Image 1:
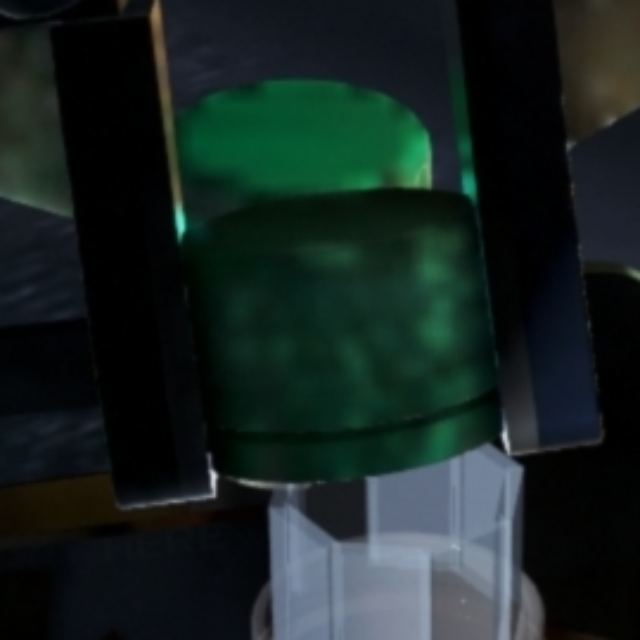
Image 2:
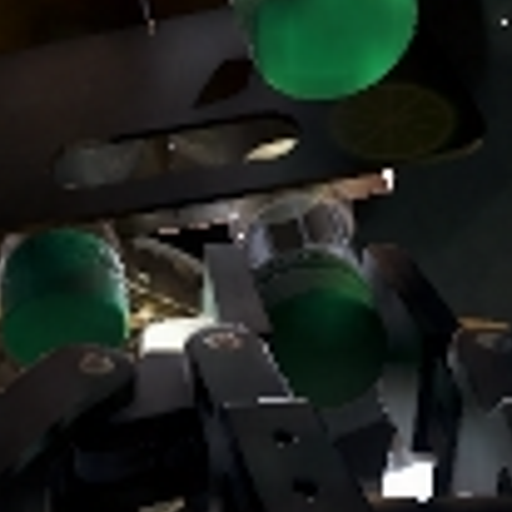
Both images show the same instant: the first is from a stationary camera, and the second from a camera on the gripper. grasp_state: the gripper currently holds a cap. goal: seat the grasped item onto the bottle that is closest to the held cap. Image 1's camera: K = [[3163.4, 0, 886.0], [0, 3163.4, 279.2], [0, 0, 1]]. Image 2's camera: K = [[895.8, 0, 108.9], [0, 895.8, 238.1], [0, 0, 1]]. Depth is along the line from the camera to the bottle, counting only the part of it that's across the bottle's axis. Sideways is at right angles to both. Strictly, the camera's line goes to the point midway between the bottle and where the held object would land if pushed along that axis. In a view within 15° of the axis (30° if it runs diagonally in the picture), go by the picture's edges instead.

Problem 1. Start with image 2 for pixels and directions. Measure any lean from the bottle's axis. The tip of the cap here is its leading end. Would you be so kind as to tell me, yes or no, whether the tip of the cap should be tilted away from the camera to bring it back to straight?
No
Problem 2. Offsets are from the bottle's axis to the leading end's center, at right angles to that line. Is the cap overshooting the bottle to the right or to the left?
left
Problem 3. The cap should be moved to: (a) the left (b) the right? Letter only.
b
